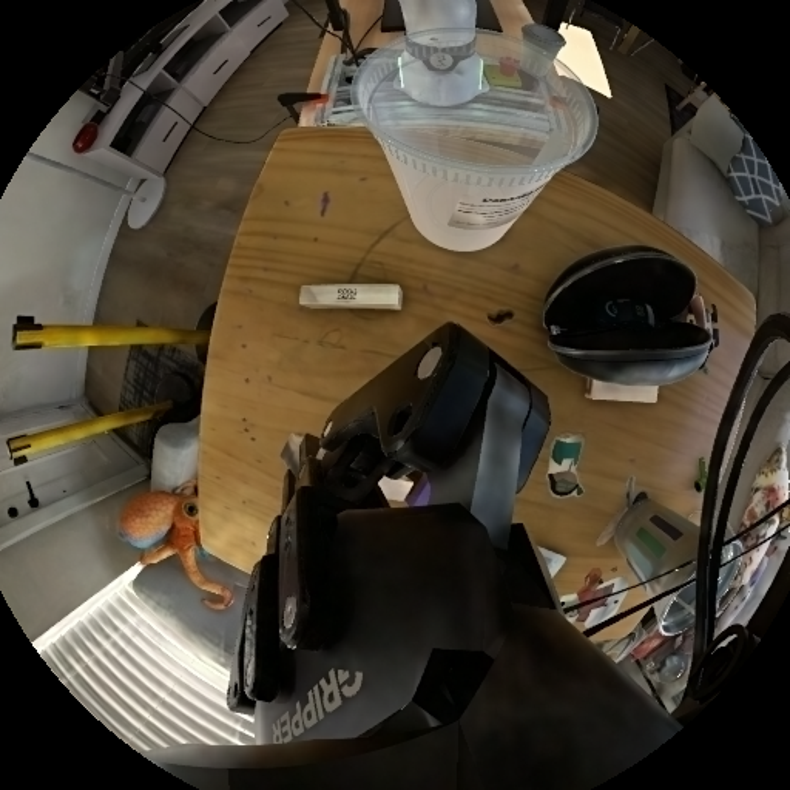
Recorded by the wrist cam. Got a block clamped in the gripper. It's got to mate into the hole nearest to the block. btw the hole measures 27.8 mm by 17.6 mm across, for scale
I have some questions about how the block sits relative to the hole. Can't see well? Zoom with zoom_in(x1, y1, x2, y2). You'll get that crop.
zoom_in(240, 340, 490, 590)
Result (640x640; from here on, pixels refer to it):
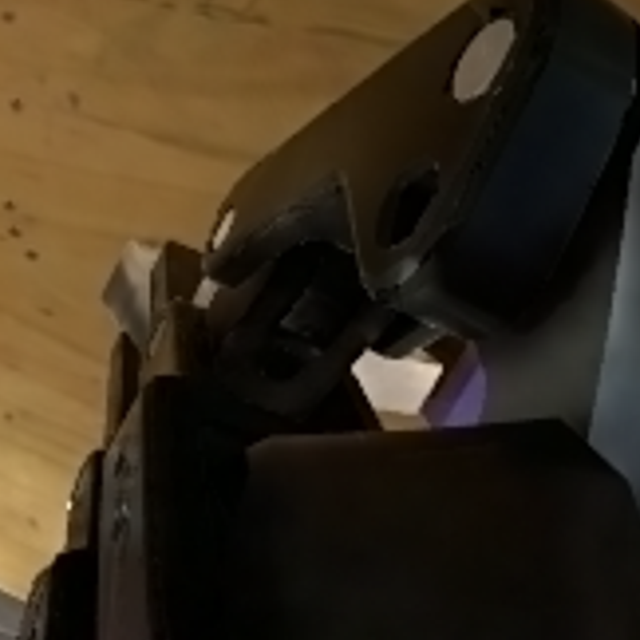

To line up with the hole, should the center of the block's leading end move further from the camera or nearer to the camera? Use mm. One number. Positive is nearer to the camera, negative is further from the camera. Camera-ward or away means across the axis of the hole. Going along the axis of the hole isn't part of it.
-3.0

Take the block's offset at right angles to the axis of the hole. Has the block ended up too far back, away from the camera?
No

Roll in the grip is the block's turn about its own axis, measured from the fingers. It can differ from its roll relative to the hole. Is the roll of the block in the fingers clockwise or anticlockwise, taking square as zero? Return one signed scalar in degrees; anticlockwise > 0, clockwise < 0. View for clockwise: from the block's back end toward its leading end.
2

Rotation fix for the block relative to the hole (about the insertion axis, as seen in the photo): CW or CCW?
CW

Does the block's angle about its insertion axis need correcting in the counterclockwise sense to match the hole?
No.

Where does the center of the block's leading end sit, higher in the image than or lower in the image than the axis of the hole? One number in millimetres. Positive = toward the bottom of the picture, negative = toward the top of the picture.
7.7

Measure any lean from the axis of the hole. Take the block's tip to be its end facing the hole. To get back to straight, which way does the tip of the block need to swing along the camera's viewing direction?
Toward the camera

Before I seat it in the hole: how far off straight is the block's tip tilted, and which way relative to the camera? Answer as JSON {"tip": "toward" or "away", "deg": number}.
{"tip": "away", "deg": 14}

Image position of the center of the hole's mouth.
[426, 340]

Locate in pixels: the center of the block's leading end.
[399, 365]

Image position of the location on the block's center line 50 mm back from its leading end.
[241, 328]

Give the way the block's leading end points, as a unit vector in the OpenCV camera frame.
[0.63, 0.35, 0.69]

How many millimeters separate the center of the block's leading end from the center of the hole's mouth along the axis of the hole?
8.5 mm

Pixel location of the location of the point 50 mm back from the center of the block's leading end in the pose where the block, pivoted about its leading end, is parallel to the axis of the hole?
[212, 320]

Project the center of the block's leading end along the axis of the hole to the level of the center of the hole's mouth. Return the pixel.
[426, 371]
